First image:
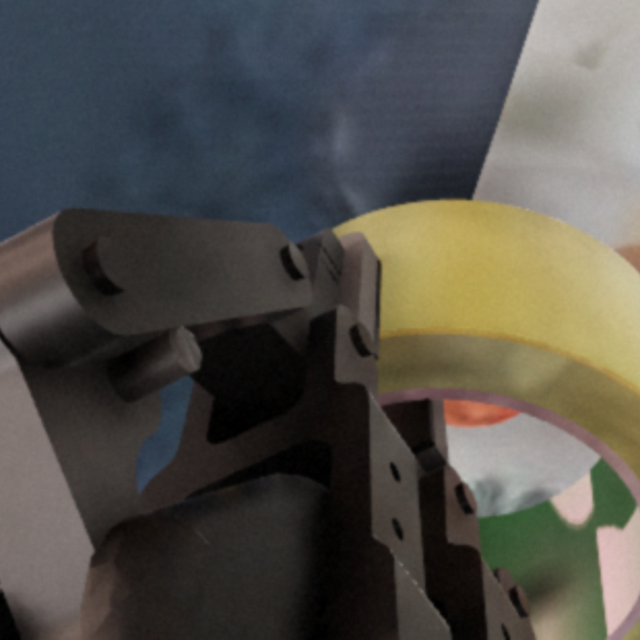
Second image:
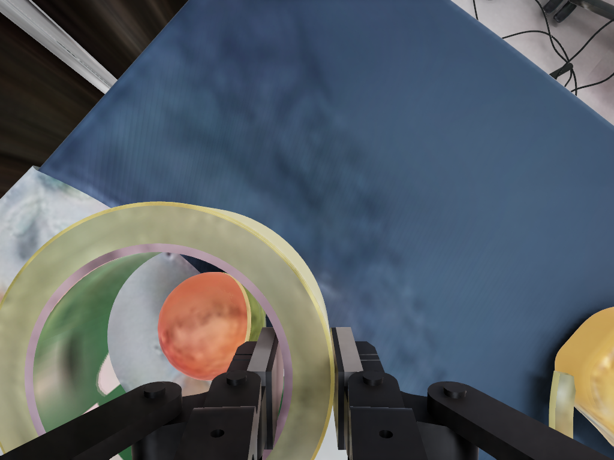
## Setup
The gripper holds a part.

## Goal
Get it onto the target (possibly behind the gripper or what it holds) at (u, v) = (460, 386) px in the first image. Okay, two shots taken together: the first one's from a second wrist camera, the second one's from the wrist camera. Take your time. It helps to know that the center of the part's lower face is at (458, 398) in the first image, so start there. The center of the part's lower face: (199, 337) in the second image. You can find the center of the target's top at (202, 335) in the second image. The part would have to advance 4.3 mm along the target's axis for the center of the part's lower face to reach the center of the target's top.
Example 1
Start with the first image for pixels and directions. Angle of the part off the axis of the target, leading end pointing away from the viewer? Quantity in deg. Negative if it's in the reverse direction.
-1
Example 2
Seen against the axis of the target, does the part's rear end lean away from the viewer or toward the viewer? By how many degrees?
1° away
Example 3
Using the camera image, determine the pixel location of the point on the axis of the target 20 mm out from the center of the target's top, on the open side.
(450, 442)
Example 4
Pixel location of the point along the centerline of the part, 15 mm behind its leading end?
(455, 442)
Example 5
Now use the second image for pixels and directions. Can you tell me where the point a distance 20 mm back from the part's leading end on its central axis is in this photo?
(184, 351)
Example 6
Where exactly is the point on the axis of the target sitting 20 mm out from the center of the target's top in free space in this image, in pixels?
(191, 346)
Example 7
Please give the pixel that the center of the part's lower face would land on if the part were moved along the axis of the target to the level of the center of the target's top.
(201, 335)
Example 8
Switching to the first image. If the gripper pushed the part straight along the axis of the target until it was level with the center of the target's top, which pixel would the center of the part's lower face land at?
(460, 387)
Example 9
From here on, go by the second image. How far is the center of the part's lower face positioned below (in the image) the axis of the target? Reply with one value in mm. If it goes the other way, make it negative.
-0.1
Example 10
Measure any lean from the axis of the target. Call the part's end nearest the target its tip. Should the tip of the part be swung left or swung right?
It should be swung left.
